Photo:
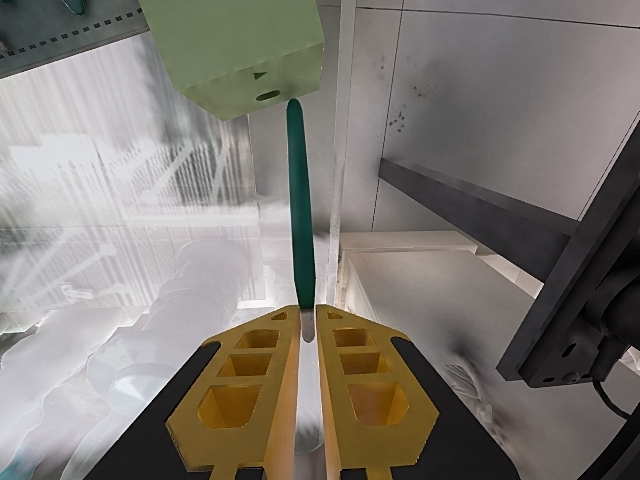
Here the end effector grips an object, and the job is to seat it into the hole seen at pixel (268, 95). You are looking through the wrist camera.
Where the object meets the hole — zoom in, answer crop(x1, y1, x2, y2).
crop(230, 40, 380, 190)
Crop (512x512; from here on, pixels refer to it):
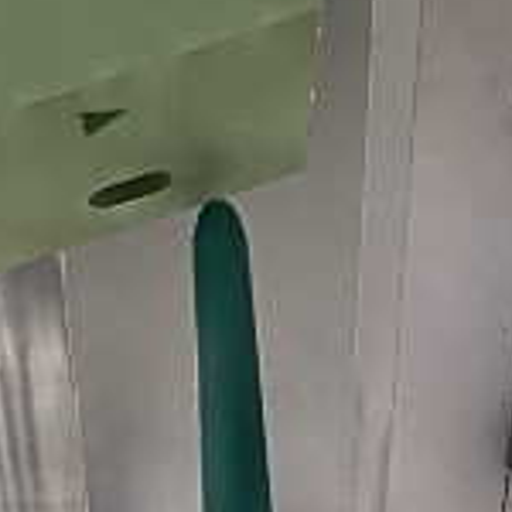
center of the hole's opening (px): x=131, y=190
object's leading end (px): x=217, y=203
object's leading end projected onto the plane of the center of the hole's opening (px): x=210, y=181
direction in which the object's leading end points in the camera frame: [-0.05, -0.97, -0.24]
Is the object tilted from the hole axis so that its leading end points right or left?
right
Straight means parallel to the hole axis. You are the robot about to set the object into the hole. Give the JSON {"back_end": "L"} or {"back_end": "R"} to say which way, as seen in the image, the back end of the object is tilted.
{"back_end": "L"}
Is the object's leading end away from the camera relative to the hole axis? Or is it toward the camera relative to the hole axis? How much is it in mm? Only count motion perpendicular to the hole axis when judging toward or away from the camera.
3.9 mm away
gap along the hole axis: 1.9 mm
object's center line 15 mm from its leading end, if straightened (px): x=265, y=365
